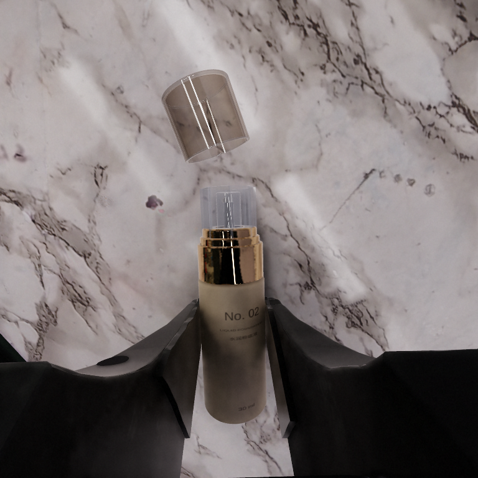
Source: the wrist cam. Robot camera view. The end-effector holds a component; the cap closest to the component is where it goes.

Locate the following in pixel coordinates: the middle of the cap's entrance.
(217, 151)

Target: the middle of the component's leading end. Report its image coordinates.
(227, 187)

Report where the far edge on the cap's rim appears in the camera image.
(219, 155)

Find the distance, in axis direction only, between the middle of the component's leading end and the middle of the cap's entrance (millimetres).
18.0 mm

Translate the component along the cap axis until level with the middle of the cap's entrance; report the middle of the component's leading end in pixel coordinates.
(214, 152)

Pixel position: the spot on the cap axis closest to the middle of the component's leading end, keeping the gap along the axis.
(230, 186)

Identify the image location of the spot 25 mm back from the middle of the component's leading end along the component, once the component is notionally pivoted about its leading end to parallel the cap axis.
(245, 233)

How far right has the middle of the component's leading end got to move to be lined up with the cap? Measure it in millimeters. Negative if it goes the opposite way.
1.6

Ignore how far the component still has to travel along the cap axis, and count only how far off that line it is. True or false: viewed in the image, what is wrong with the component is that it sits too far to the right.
False

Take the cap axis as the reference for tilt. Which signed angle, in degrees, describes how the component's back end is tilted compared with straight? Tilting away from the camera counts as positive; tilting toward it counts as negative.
-4.8°

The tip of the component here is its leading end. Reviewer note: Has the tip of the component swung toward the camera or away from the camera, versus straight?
The tip has swung 4.8° away from the camera.
